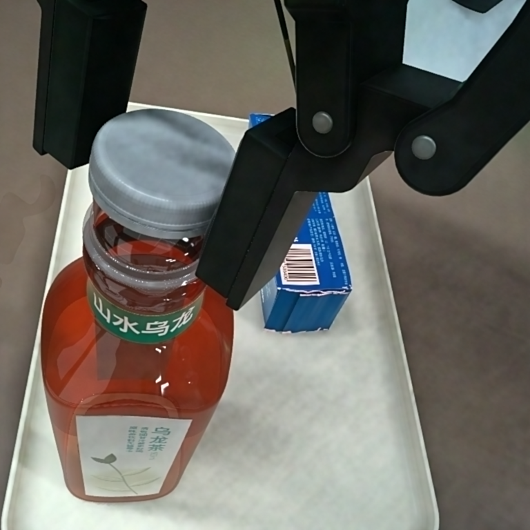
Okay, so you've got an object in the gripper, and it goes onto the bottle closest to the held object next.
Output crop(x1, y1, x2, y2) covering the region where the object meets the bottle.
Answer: crop(50, 80, 300, 330)
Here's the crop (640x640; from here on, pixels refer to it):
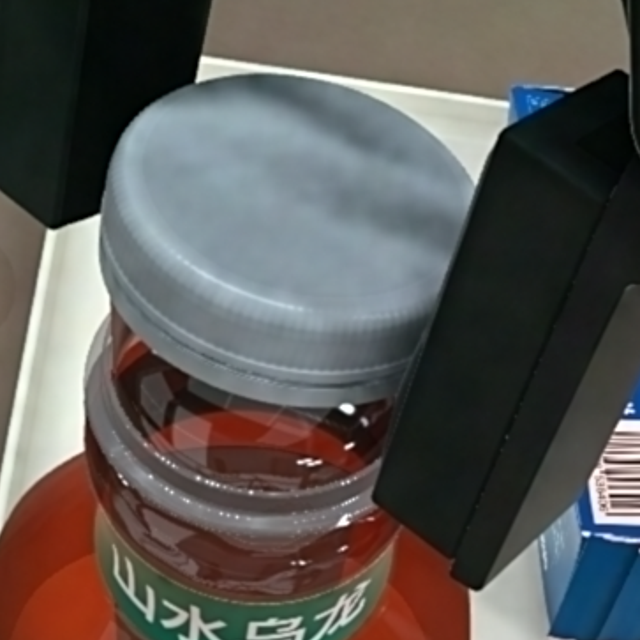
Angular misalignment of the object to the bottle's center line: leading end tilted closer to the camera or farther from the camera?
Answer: closer
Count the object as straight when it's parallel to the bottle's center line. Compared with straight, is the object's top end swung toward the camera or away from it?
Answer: The top end is swung away from the camera.
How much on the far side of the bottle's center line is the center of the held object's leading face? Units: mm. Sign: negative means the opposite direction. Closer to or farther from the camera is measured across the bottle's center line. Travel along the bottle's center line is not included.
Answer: +2
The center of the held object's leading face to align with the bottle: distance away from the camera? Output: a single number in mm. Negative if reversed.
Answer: -2
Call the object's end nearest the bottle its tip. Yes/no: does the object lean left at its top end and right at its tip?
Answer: no
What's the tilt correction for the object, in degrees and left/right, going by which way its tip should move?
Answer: 2.9° right
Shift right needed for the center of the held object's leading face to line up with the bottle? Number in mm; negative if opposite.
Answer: -1
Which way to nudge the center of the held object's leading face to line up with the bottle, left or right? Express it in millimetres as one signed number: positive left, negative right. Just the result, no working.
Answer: +1
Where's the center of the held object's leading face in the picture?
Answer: (291, 267)
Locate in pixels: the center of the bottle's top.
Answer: (273, 307)
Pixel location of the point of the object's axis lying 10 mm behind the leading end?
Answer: (305, 198)
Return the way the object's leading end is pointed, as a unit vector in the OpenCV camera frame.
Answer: [-0.28, 0.61, 0.74]
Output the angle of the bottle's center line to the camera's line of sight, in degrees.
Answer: 39.9°
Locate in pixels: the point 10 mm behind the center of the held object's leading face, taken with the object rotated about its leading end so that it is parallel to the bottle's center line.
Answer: (299, 203)
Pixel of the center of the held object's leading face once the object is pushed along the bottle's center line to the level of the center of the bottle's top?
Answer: (287, 297)
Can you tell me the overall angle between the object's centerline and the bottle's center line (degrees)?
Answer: 6.2°
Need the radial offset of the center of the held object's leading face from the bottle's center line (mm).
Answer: 2 mm
